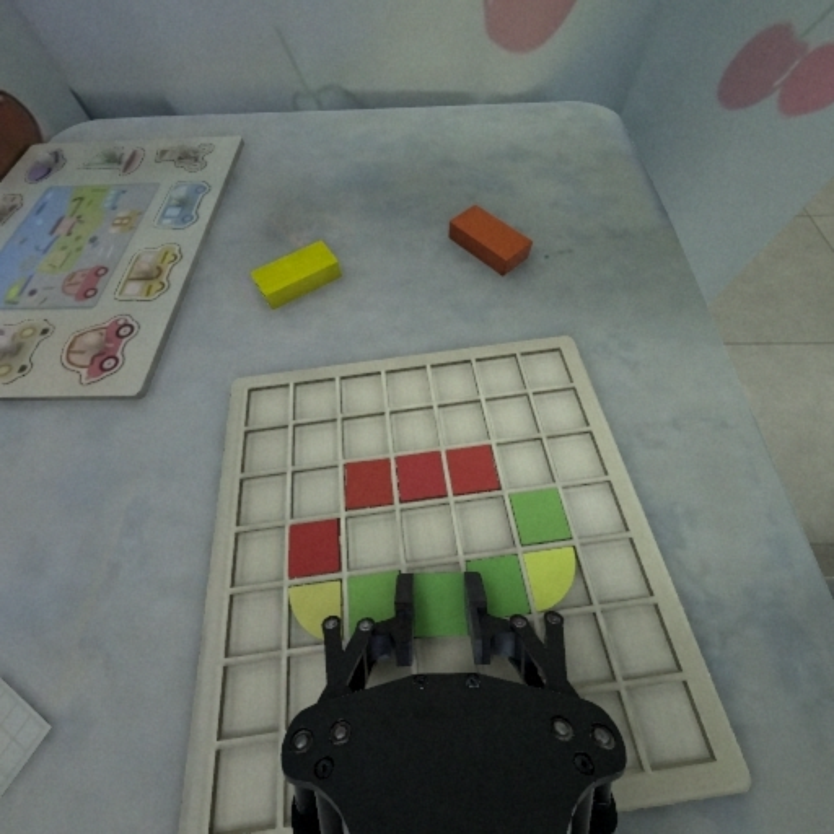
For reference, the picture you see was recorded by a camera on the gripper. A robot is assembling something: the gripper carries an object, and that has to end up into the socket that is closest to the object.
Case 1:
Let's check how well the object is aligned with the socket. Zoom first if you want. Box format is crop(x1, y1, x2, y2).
crop(350, 520, 520, 690)
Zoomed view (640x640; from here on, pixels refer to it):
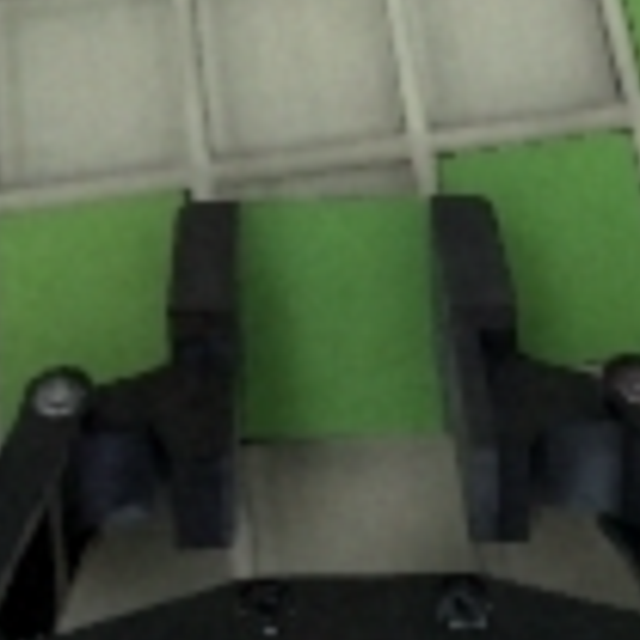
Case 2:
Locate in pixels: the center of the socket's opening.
[328, 283]
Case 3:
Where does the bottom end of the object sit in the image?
[336, 310]
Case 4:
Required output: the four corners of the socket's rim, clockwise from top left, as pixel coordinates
[211, 185], [413, 157], [452, 387], [237, 419]
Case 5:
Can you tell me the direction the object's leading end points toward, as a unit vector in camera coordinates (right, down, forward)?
[0.03, 0.38, 0.92]
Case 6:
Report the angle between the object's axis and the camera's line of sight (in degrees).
6 deg
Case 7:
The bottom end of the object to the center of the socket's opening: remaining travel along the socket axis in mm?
Can't tell exactly from nearly end-on: roughly 0 to 11 mm. A side view would settle it.
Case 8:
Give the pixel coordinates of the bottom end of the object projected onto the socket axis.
[328, 284]
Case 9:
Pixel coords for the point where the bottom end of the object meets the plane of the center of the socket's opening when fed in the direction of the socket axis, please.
[335, 309]
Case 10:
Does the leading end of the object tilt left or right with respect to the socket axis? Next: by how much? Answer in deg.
Hard to tell from this view: somewhere between 41 deg left and 7 deg right. I'd look again from closer, or from another side.
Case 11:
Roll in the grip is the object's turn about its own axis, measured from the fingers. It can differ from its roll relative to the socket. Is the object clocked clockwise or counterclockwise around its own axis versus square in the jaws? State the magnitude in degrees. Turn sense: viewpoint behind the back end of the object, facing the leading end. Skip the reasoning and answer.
0 deg
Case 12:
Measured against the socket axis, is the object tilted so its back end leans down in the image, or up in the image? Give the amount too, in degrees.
Hard to tell from this view: probably between 20 deg up and 23 deg down. A closer look or another angle would help.
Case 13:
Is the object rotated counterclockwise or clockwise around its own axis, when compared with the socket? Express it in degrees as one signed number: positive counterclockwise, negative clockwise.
-7
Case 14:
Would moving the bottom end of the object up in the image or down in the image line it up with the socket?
up
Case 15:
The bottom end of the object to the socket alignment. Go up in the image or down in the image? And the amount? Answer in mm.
up, 3.0 mm
